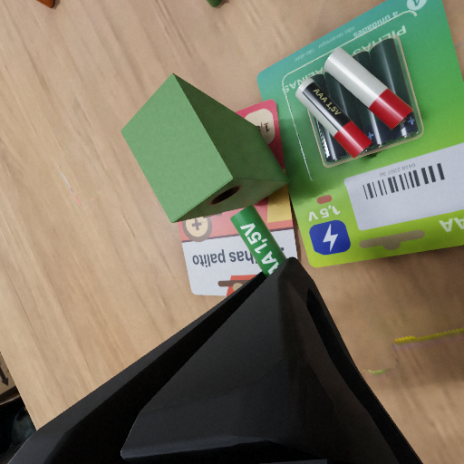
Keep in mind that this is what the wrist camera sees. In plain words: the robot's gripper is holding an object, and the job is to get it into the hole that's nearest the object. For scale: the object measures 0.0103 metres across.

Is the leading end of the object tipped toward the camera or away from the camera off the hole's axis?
Toward

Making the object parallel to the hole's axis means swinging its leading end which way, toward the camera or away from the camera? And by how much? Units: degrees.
5 degrees away

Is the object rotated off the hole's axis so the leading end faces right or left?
Left
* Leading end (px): (240, 211)
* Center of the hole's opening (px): (225, 195)
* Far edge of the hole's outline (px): (227, 198)
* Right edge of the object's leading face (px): (252, 203)
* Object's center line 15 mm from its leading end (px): (262, 245)
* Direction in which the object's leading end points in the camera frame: [-0.53, -0.85, -0.01]
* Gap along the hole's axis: 7.8 mm
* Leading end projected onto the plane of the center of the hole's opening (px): (230, 192)
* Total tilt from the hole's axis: 5 degrees
